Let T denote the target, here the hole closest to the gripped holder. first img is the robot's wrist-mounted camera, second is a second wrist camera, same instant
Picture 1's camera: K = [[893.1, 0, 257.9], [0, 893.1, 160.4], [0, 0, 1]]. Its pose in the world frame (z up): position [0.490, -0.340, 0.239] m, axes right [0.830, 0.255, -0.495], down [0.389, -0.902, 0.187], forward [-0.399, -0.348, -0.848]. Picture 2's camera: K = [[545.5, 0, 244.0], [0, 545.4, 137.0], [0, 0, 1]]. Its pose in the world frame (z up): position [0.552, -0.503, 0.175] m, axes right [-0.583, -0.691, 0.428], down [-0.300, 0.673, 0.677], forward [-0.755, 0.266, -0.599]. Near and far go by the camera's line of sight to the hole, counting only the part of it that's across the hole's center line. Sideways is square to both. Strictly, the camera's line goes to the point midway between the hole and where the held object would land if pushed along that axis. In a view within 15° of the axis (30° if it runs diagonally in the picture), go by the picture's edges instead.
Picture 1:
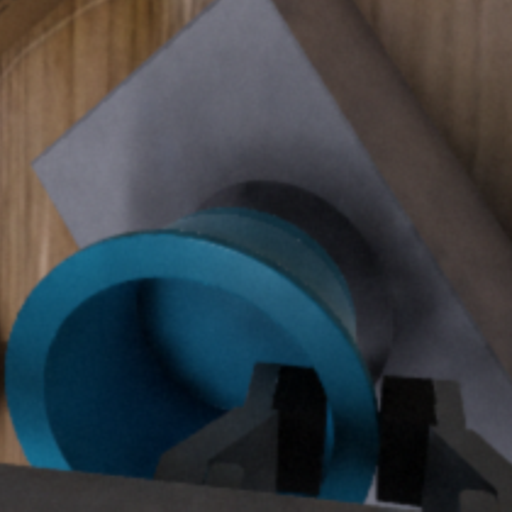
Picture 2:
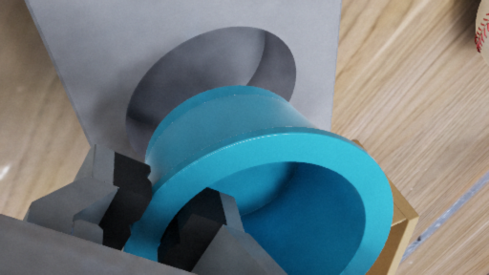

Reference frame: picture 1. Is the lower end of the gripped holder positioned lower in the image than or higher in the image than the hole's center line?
Higher
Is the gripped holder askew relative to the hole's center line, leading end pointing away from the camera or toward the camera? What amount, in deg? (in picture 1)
8° away
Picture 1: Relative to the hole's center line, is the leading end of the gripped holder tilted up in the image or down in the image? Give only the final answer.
Up
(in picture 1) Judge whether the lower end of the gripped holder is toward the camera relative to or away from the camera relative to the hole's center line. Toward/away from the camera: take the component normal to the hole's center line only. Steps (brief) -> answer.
Picture 1: leading end at [241, 315], hole at [274, 303]
Picture 2: leading end at [227, 157], hole at [215, 104]
Let g be the gap along the axis, d the offset away from picture 1's camera, and s the offset downward in picture 1
s ≈ -2.1 mm
In picture 1 it looks 8.2 mm out along the axis: 0.58 g + 0.82 d + 0.01 s = 8.2
In picture 2 it looks -5.7 mm across the axis (right is positive): 0.97 d + 0.23 s = -5.7
Solving: g = 21.8 mm, d = -5.4 mm
Answer: Toward
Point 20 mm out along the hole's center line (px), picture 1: [234, 330]
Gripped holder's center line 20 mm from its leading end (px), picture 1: [216, 358]
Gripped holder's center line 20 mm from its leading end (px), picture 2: [243, 196]
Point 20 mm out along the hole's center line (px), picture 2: [239, 143]
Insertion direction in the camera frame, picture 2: [-0.43, -0.68, 0.60]
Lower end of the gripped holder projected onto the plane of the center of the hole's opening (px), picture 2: [202, 114]
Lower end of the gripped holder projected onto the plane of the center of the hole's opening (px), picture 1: [284, 286]
